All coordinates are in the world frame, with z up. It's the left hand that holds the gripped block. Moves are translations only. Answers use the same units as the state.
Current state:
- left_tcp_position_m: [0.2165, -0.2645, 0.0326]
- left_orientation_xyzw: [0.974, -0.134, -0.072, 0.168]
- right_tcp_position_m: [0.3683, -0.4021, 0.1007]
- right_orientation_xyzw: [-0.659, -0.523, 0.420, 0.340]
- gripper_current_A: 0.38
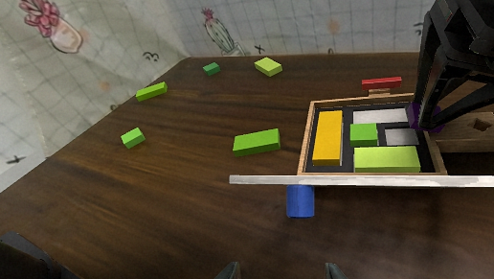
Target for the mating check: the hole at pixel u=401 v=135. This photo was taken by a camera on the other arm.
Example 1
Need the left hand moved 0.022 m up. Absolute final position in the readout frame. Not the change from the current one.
[0.2165, -0.2645, 0.0546]
